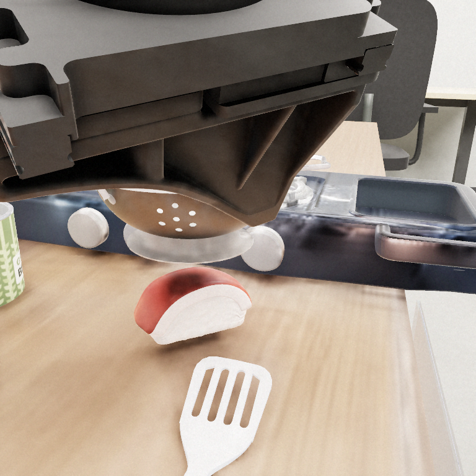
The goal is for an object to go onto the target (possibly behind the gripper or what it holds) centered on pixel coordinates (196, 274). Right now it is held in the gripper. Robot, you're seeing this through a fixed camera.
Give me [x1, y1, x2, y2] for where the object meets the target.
[110, 160, 310, 360]
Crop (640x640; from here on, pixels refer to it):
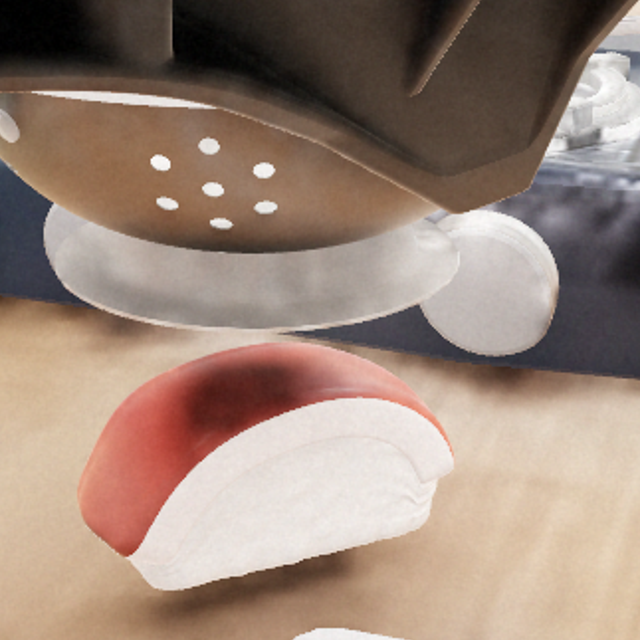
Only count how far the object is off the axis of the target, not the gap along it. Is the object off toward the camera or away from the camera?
toward the camera
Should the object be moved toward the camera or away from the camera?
away from the camera
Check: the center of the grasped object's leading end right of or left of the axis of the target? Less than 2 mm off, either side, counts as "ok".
Left
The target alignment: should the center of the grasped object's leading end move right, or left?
Right
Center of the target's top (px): (277, 367)
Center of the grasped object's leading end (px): (259, 257)
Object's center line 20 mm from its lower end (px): (257, 129)
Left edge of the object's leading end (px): (56, 259)
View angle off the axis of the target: 65°
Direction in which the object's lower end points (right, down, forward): [-0.02, 0.94, 0.35]
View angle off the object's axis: 69°
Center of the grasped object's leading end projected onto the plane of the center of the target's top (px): (260, 376)
